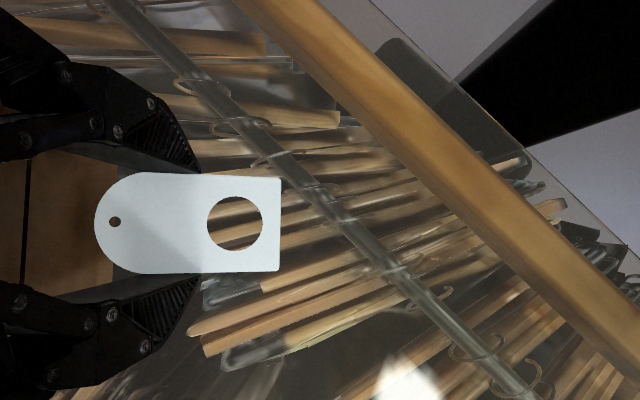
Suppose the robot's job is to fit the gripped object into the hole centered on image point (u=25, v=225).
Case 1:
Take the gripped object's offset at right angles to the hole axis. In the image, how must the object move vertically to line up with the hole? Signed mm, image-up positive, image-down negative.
-2.1 mm
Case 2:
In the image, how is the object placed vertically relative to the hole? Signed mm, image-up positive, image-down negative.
+2.1 mm
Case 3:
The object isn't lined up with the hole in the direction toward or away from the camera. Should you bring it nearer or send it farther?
Nearer
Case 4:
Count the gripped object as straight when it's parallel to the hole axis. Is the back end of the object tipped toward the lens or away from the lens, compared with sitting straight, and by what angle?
Away from the lens, 13°
